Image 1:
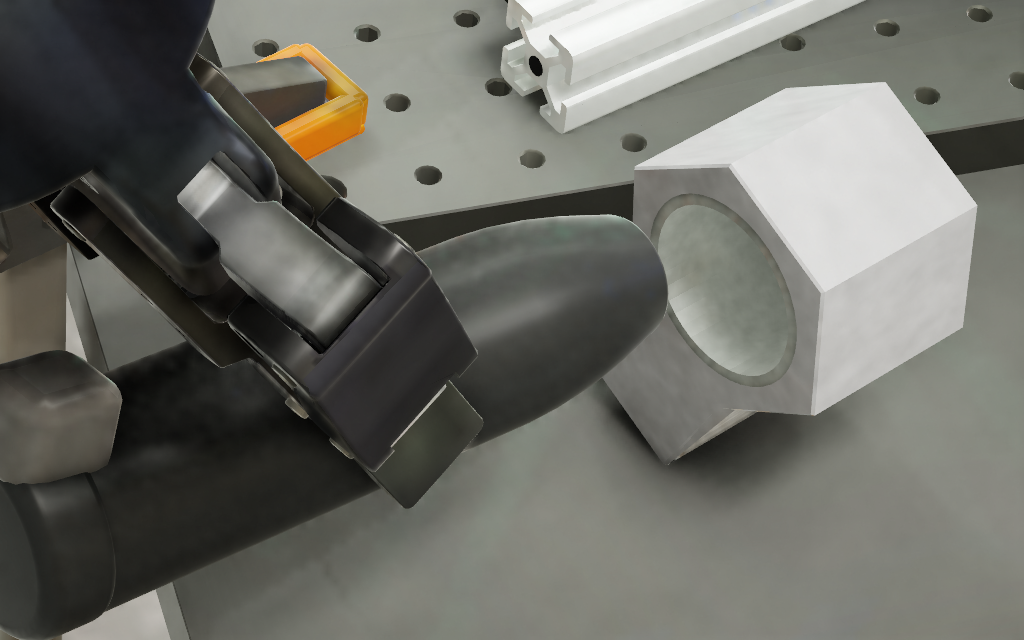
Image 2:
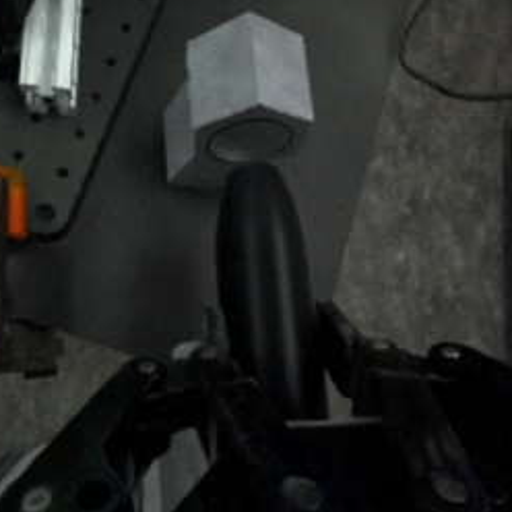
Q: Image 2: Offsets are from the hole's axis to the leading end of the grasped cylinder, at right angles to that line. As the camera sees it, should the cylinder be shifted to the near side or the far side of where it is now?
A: the far side
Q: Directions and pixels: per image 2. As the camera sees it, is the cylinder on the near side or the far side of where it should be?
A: the near side
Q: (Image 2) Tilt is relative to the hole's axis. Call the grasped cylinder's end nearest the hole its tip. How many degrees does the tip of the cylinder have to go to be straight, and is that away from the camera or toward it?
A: 6°, toward the camera
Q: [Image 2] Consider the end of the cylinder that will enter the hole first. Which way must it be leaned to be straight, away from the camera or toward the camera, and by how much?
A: Toward the camera, 6°
